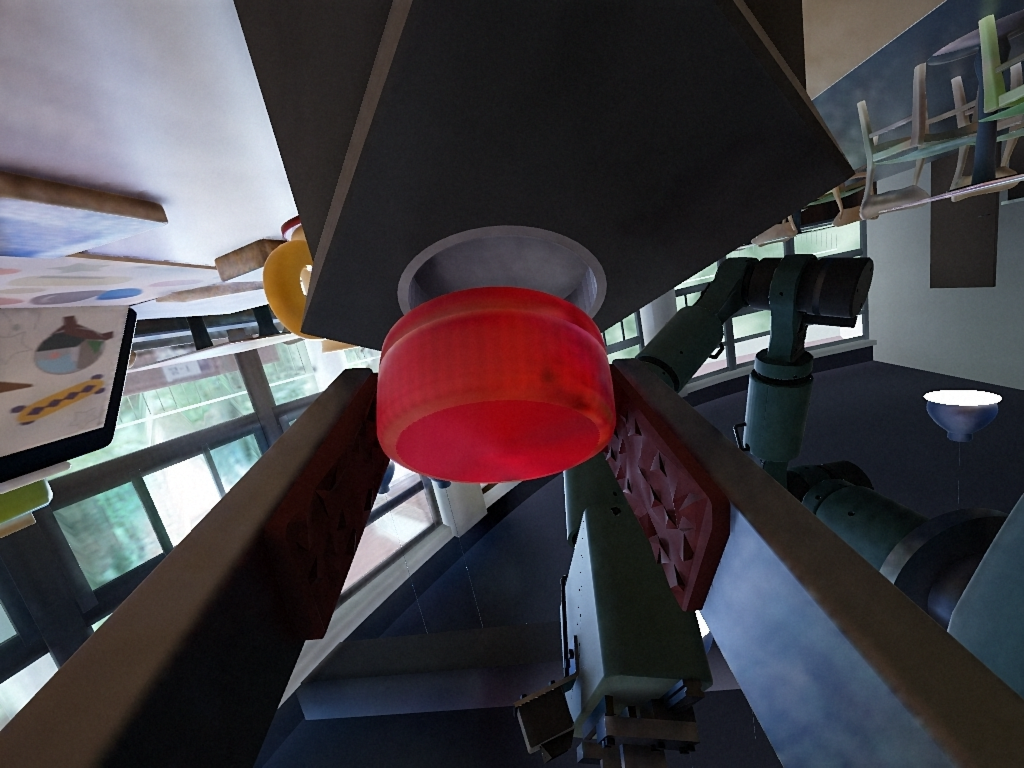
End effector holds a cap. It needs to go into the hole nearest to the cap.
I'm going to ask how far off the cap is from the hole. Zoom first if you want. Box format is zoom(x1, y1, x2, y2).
zoom(250, 0, 710, 460)
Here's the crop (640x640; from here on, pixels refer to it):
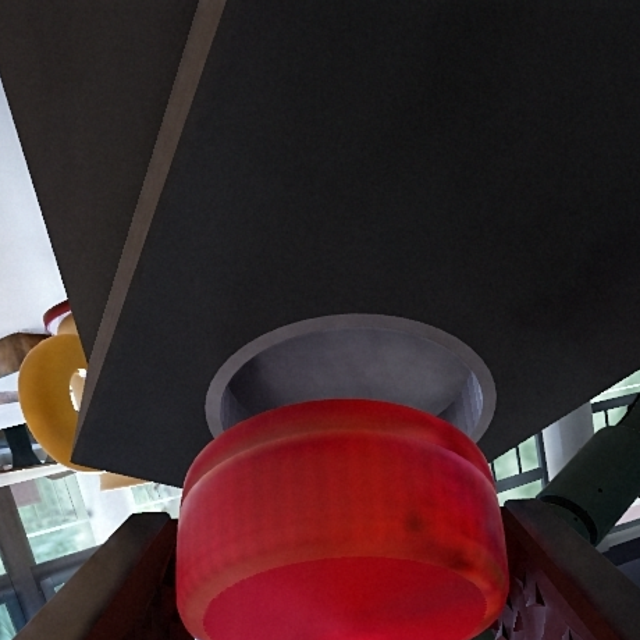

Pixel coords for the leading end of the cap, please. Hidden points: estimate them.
x=340, y=508

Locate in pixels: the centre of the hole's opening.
x=352, y=424

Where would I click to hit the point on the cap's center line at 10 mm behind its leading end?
x=344, y=572

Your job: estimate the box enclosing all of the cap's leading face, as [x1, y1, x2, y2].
[184, 395, 491, 578]

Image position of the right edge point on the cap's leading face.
x=489, y=499

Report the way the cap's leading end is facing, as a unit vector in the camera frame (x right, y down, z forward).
[-0.07, -0.84, 0.53]

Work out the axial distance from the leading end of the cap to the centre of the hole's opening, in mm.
19.6

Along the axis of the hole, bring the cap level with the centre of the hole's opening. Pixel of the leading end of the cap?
x=335, y=392

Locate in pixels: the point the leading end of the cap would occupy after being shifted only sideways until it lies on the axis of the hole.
x=359, y=531

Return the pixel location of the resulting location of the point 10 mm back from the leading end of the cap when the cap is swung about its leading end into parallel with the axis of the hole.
x=343, y=577

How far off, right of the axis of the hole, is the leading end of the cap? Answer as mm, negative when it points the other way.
-2.5

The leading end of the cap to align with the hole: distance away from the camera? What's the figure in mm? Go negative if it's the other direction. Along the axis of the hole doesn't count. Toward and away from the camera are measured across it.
8.3

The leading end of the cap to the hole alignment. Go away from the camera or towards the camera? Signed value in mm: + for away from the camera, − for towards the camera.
8.3

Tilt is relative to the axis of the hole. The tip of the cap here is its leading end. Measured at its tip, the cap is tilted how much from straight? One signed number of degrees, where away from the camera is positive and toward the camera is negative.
+8°

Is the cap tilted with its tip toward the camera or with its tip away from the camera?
It's tilted 8° with its tip away from the camera.

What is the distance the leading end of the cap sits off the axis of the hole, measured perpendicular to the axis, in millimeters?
8.7
